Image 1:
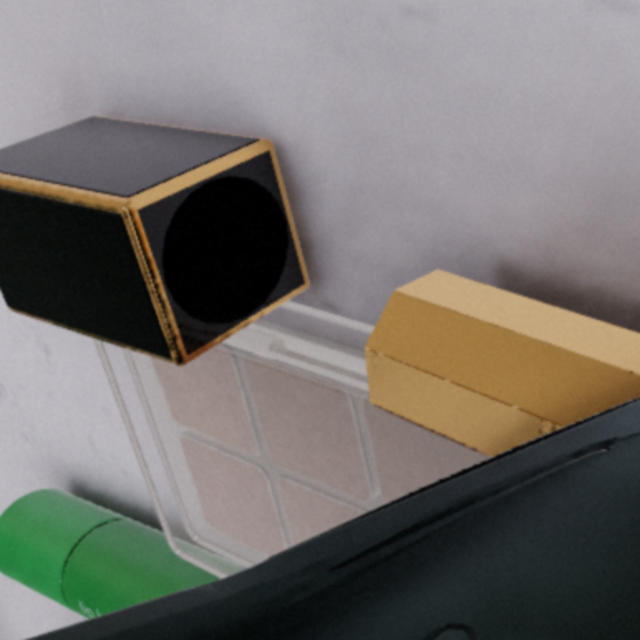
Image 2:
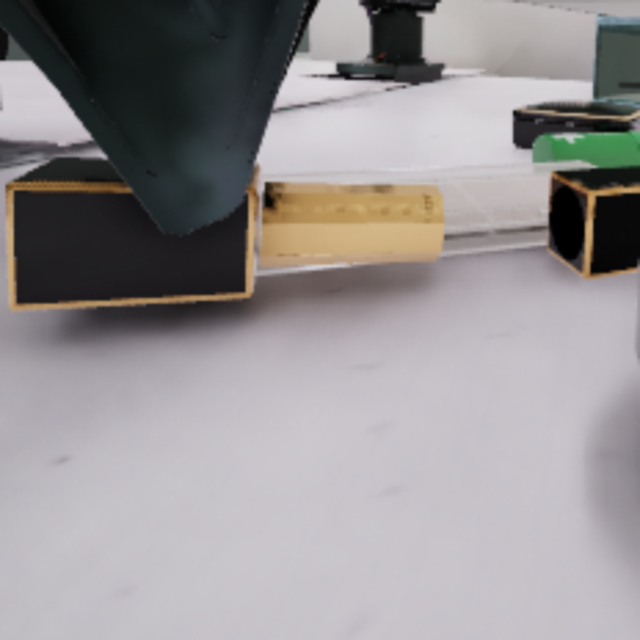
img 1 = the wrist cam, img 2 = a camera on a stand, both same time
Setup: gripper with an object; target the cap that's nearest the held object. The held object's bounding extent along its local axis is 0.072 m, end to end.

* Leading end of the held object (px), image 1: (421, 345)
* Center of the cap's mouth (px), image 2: (566, 222)
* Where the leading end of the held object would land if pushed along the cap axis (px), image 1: (234, 296)
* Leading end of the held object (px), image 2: (435, 222)
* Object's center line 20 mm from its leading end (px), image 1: (566, 400)

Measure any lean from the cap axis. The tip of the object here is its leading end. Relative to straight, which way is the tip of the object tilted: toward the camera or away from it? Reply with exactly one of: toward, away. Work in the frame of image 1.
away
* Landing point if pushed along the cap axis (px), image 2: (556, 211)

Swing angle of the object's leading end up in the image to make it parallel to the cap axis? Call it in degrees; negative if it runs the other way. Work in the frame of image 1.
-5

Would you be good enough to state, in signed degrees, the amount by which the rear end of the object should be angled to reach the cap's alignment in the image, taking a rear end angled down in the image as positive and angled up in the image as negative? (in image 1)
-5°

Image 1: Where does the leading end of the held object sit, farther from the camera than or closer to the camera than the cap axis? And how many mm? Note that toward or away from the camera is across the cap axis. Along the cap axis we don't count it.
Farther, 2.7 mm

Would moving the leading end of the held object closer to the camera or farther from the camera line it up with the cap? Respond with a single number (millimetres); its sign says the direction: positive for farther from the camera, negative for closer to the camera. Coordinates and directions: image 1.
-2.7
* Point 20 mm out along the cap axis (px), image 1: (345, 276)
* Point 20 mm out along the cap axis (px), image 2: (489, 230)
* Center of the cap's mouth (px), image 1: (229, 250)
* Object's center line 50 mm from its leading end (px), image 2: (178, 224)

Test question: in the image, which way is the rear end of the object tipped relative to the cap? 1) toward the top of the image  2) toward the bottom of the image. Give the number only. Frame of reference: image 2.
1

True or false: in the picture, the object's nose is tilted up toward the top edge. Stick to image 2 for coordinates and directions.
False

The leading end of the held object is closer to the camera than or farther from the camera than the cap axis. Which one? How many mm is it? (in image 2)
Farther, 5.3 mm

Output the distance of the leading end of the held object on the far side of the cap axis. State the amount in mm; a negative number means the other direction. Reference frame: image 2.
5.3

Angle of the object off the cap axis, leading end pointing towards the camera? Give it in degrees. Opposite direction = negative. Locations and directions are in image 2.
1
